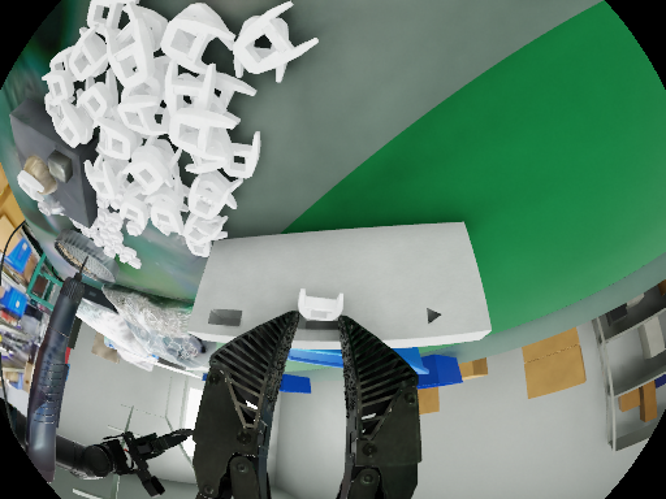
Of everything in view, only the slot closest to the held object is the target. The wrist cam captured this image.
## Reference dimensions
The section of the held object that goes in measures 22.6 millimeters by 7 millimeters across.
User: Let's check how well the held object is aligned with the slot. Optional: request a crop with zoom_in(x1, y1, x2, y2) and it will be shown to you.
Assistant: zoom_in(230, 210, 370, 350)
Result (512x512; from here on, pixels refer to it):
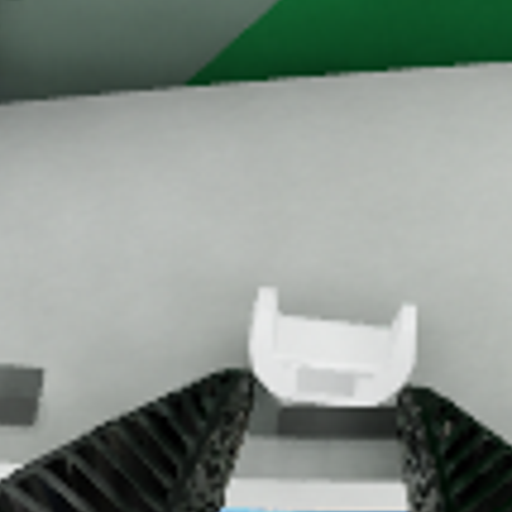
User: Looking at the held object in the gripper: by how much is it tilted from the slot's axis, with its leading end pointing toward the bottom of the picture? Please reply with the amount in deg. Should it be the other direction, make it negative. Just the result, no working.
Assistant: -3
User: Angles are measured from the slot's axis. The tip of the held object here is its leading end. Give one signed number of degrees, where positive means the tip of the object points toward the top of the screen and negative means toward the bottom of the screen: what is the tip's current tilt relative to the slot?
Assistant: 3
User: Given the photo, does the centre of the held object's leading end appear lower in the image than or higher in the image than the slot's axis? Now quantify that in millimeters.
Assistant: 2 mm higher
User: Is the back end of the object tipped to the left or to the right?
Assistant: right
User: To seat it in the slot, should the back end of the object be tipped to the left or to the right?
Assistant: left
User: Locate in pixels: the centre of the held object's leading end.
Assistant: [325, 384]
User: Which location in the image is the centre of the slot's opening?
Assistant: [327, 404]
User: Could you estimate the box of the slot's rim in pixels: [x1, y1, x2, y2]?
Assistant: [243, 368, 411, 438]
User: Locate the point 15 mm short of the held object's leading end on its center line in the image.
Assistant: [330, 354]
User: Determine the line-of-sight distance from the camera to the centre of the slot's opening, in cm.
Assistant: 15.5 cm
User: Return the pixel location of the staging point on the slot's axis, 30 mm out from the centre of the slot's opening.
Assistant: [278, 333]
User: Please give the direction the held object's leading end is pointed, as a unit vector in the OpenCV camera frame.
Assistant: [-0.10, 0.53, 0.84]
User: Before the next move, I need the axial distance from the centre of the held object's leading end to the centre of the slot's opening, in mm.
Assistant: 5
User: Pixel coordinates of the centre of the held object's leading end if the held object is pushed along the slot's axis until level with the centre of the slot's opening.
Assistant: [331, 393]
